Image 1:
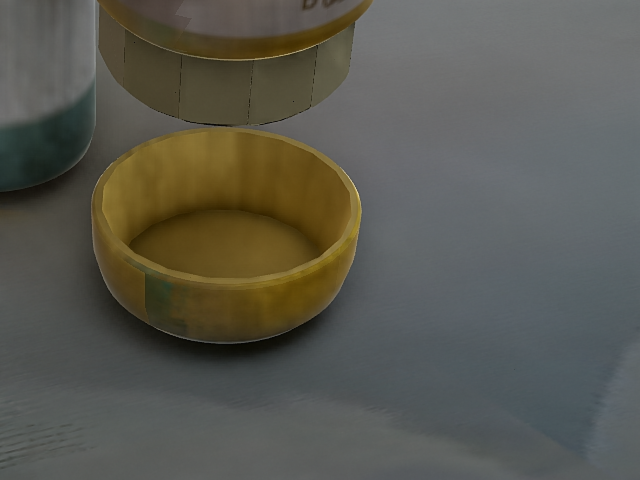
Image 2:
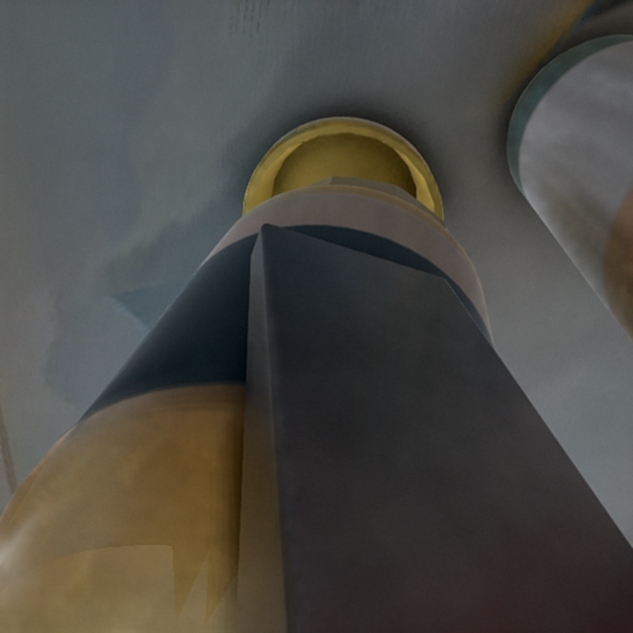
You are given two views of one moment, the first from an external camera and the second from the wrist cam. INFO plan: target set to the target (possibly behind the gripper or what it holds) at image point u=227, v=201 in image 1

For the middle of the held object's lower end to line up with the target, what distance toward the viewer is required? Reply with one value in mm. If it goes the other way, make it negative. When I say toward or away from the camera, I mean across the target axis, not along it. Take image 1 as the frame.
3.2
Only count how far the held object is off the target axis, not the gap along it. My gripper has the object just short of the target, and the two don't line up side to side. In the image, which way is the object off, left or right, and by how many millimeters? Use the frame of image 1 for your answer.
Left, 1.6 mm
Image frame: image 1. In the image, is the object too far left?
Yes
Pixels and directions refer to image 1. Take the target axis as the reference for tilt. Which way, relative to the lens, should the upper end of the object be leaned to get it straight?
Away from the lens
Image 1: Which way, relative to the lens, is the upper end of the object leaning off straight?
Toward the lens
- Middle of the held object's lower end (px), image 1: (226, 51)
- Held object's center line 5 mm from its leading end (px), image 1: (227, 32)
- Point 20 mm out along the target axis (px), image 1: (230, 128)
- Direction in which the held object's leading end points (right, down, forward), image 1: [-0.09, 0.74, 0.67]
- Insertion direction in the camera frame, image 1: [-0.06, 0.80, 0.60]
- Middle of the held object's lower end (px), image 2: (351, 282)
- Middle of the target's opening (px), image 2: (341, 226)
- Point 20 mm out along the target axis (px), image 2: (339, 253)
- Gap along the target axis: 37.7 mm
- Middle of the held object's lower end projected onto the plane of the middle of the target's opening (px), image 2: (353, 227)
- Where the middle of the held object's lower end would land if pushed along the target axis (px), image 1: (220, 193)
